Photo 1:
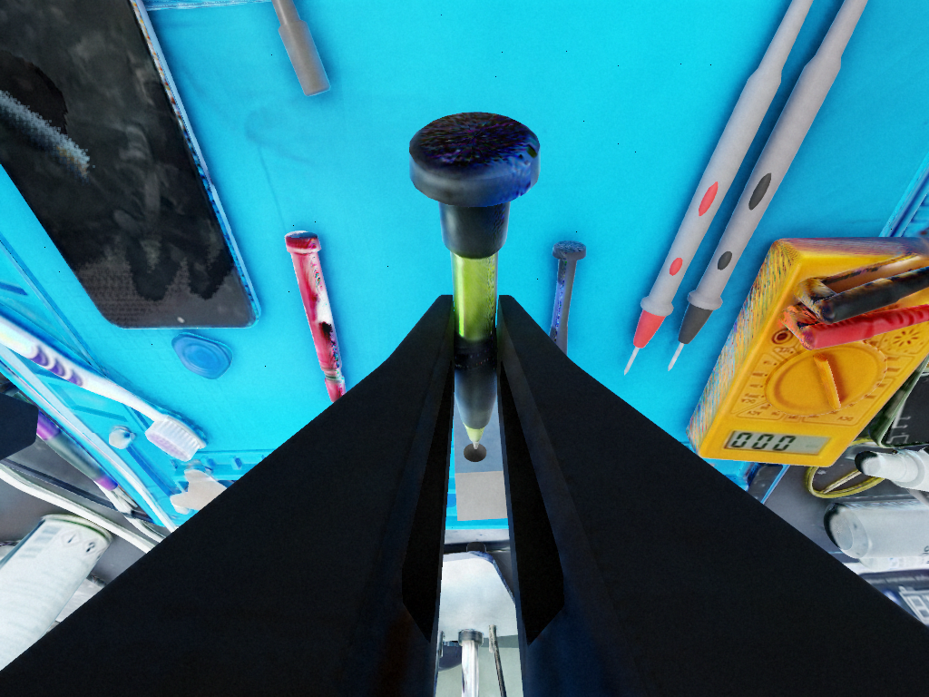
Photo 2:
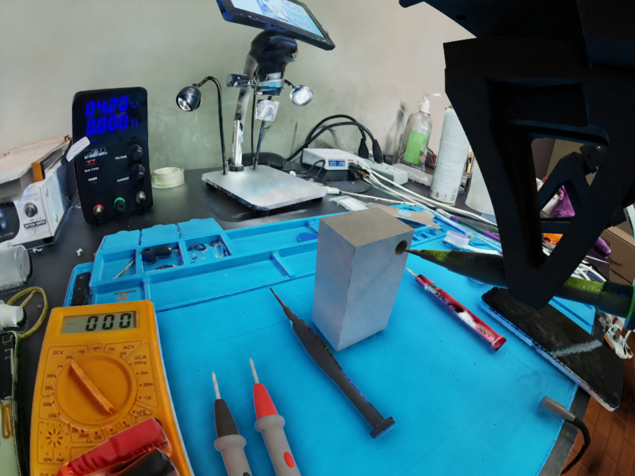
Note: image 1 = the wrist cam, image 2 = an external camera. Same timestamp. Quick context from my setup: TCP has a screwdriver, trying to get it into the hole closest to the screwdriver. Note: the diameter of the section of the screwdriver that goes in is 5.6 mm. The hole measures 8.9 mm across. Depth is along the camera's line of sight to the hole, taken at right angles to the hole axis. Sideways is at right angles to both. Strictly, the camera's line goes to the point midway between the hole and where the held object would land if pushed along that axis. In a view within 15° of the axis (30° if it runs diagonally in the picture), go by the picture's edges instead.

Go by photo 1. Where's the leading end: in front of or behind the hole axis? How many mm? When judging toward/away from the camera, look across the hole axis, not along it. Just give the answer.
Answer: 0 mm
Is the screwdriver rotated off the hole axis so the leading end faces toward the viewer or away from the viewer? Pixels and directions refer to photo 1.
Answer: Away
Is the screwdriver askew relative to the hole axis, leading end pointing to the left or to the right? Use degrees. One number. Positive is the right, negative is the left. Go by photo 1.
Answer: 0
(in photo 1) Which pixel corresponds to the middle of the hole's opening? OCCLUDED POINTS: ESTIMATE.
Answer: (475, 452)
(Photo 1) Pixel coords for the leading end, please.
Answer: (475, 447)
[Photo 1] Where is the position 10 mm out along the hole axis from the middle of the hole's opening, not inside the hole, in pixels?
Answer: (474, 433)
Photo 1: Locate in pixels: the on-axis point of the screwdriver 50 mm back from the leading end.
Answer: (475, 377)
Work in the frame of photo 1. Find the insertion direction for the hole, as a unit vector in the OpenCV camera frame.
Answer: [0.02, 0.82, 0.57]
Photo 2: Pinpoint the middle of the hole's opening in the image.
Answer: (401, 247)
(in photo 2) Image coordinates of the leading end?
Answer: (405, 250)
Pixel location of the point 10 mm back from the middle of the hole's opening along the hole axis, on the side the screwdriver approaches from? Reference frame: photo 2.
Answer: (415, 257)
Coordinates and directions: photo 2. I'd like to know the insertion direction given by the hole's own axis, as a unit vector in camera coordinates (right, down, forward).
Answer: [-0.51, -0.46, 0.73]
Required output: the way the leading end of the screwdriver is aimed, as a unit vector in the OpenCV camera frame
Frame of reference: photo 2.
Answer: [-0.52, -0.14, 0.85]
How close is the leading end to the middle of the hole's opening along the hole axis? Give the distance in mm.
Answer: 3 mm
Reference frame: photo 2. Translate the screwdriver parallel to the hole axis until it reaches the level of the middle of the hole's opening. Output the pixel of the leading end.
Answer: (401, 247)
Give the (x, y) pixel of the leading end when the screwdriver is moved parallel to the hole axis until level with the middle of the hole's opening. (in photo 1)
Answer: (475, 453)
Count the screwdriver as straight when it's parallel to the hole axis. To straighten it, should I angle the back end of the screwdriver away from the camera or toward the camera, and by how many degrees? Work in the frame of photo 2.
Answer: Away from the camera, 11 degrees
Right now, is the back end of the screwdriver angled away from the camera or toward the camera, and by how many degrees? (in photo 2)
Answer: Toward the camera, 11 degrees
